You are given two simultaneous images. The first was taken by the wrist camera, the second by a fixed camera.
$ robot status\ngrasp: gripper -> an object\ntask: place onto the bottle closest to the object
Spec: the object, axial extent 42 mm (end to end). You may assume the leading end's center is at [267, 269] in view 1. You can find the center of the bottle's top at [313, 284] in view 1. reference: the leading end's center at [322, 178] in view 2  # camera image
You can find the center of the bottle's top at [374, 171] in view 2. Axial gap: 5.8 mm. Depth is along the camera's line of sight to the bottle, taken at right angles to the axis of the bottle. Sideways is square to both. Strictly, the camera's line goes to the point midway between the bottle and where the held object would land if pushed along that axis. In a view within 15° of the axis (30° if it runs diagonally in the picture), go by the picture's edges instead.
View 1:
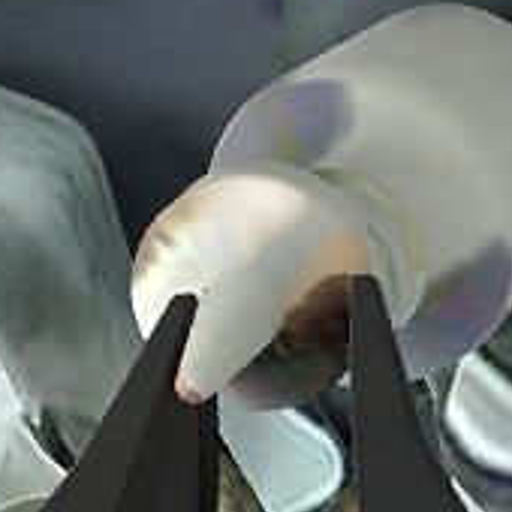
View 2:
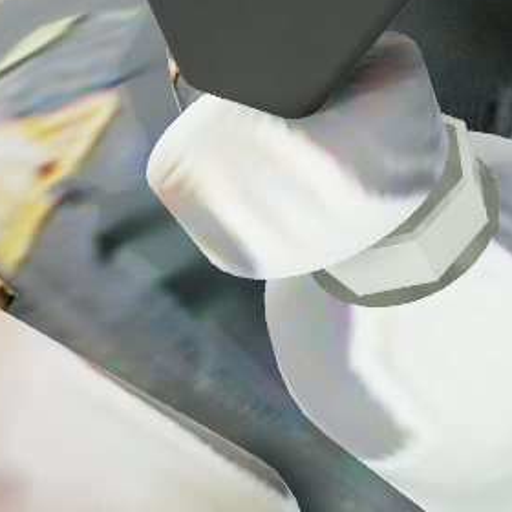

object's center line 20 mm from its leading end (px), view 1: [236, 318]
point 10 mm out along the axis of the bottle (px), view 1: [295, 309]
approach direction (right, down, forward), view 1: [0.29, -0.24, 0.93]
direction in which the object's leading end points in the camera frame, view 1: [0.17, -0.21, 0.96]
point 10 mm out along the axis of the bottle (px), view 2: [350, 123]
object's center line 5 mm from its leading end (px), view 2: [307, 150]
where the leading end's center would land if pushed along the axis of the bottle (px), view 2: [338, 203]
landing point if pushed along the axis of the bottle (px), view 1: [278, 256]
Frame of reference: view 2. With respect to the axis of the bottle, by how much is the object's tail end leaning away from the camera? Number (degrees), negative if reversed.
+7
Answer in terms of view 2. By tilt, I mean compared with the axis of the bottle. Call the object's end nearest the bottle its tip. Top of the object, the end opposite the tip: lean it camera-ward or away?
Camera-ward
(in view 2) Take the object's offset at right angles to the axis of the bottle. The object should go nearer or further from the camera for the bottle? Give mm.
Further, 2.5 mm.
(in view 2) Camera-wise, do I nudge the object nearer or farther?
farther
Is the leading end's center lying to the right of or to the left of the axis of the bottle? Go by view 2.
left
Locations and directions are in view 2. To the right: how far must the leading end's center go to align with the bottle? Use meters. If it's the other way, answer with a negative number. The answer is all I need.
+0.0071
